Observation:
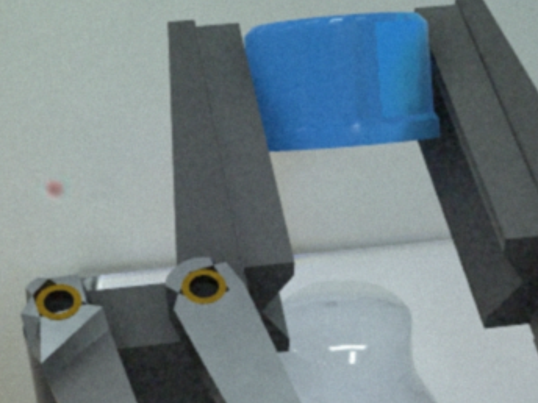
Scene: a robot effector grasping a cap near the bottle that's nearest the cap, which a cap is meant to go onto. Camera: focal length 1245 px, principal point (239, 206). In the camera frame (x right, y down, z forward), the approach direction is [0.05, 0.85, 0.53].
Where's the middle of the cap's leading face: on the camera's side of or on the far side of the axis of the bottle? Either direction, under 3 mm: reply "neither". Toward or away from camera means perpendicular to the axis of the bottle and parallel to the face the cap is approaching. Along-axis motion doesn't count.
neither
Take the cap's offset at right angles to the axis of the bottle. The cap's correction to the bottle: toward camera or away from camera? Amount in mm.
Away from camera, 1.6 mm.
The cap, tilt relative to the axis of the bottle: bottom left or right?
right
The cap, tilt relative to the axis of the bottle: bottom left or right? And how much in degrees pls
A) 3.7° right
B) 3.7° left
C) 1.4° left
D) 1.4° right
A
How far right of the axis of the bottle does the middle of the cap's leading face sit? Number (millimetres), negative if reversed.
0.4
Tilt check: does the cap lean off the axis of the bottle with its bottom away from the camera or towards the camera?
towards
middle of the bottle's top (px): (342, 319)
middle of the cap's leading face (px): (343, 143)
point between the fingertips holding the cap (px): (324, 64)
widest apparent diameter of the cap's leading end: 192 px
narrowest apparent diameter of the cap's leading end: 8 px
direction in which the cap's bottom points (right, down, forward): [0.08, 0.99, 0.08]
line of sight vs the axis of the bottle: 52.8°
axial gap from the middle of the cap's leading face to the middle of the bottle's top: 38.8 mm
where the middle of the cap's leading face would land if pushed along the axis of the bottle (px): (345, 324)
